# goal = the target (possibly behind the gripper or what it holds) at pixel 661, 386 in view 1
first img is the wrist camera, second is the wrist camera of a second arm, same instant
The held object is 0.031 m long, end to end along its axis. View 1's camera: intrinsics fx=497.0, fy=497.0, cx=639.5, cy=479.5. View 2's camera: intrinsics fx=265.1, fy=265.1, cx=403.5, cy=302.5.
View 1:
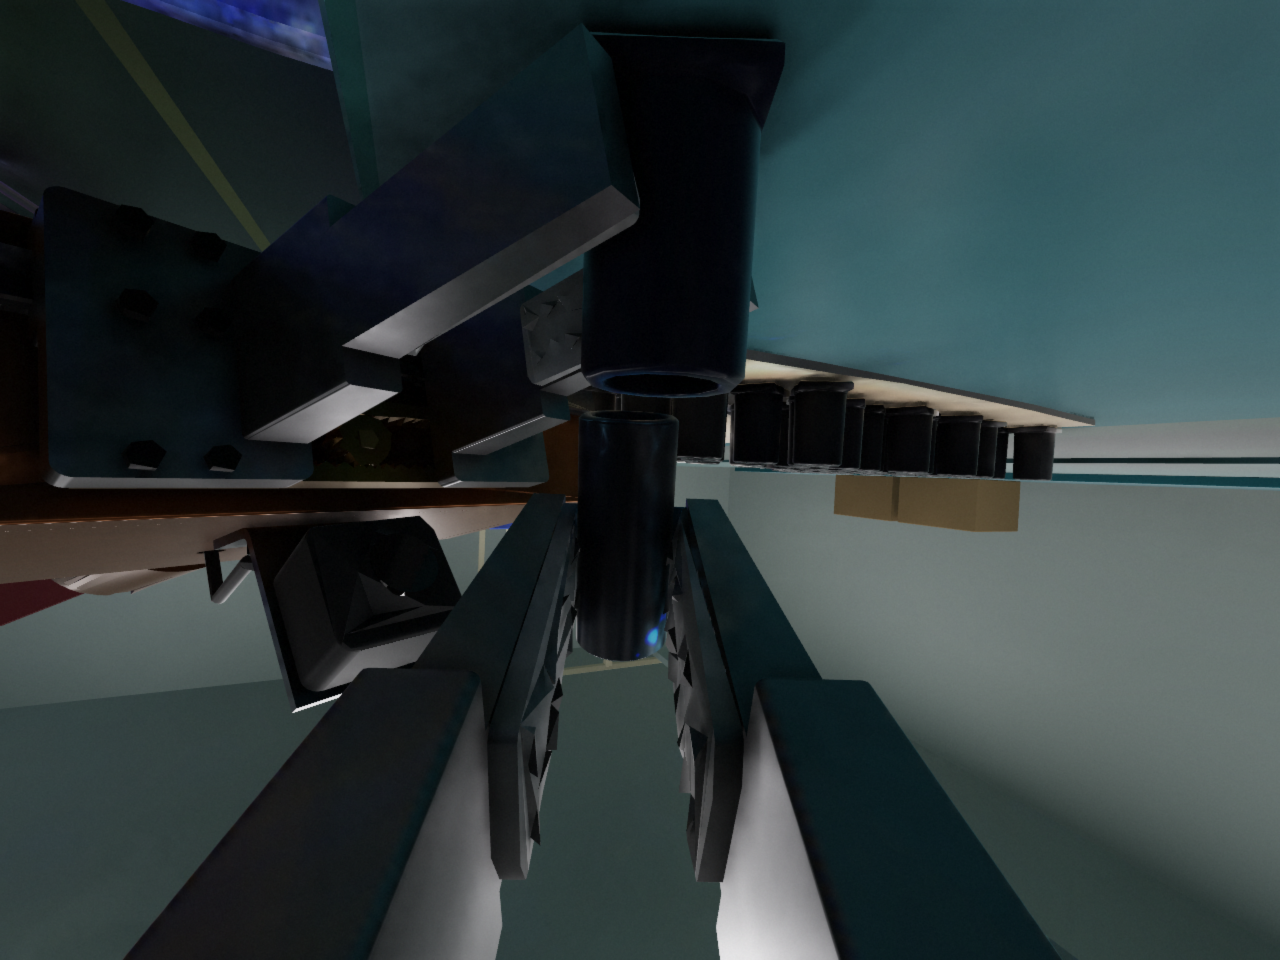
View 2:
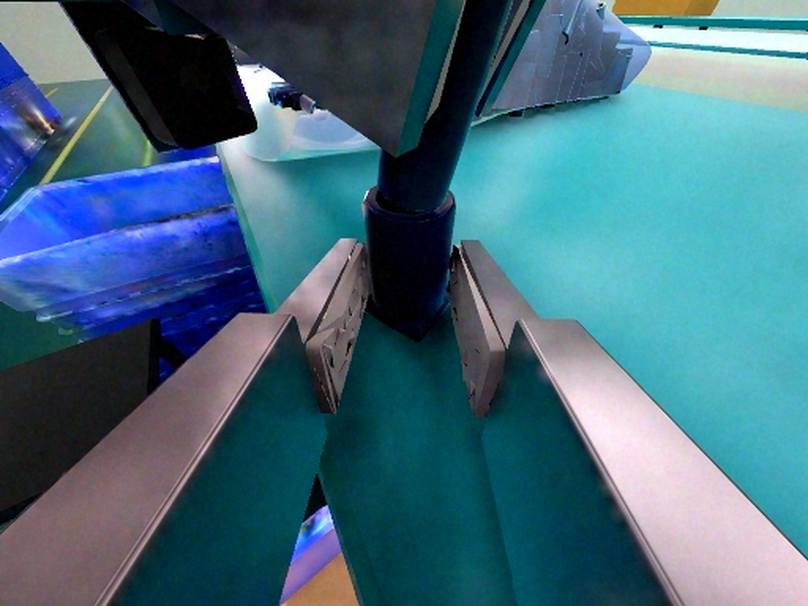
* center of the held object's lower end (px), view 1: [629, 415]
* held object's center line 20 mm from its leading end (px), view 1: [623, 564]
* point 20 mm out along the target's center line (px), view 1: [653, 553]
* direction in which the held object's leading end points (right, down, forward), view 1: [0.04, -0.97, -0.23]
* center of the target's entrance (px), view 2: [409, 195]
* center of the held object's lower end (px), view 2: [411, 190]
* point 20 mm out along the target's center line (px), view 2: [411, 63]
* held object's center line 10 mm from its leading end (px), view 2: [424, 130]
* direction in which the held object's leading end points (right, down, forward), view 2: [-0.17, 0.56, 0.81]
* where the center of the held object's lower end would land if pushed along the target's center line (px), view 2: [411, 207]
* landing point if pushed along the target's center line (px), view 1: [630, 388]

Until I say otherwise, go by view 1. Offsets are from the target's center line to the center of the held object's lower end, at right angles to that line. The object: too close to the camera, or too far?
Too far

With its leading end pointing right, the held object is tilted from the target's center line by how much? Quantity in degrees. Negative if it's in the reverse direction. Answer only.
0

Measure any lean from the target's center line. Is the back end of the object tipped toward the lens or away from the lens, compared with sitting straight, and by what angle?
Away from the lens, 12°
